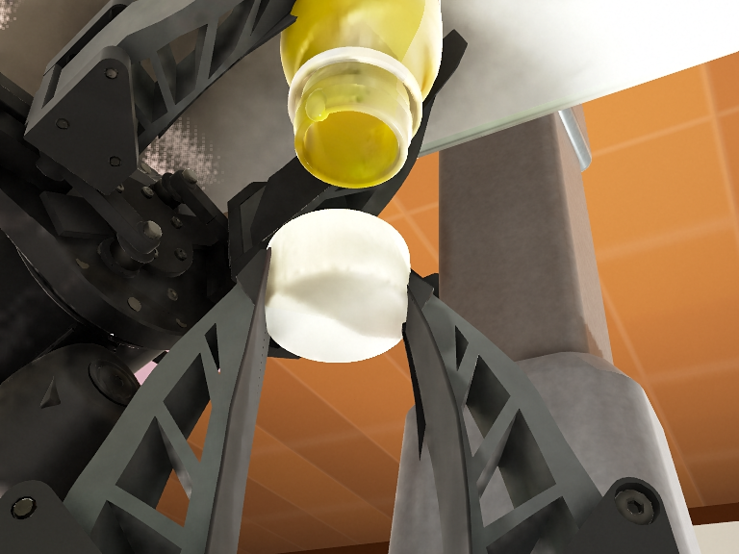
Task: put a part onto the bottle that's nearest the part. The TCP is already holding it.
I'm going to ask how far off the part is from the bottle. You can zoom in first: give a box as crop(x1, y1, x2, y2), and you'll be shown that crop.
crop(230, 20, 600, 390)
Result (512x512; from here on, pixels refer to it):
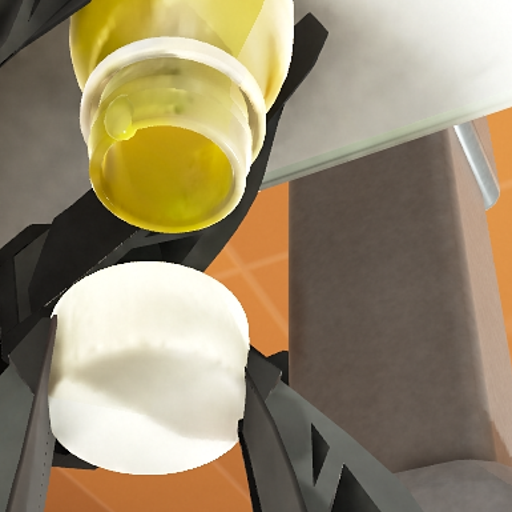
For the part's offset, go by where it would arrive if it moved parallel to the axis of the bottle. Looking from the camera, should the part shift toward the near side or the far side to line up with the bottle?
Near side
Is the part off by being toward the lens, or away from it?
Away from the lens, 11 mm.
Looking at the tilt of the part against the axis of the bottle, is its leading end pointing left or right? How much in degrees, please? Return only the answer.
4 degrees left
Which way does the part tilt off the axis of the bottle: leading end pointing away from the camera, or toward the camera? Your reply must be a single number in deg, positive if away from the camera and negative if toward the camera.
6
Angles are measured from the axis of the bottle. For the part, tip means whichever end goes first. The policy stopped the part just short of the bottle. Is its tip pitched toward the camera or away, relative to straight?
Its tip is pitched away from the camera.
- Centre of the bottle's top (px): [163, 178]
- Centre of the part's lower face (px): [149, 334]
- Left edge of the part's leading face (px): [48, 329]
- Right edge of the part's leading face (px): [247, 339]
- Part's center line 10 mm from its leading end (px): [149, 382]
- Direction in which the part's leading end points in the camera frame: [-0.03, -0.73, 0.68]
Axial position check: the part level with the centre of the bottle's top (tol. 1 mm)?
No
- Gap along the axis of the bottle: 2.4 cm
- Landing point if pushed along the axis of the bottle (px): [159, 226]
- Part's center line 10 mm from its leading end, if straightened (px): [143, 386]
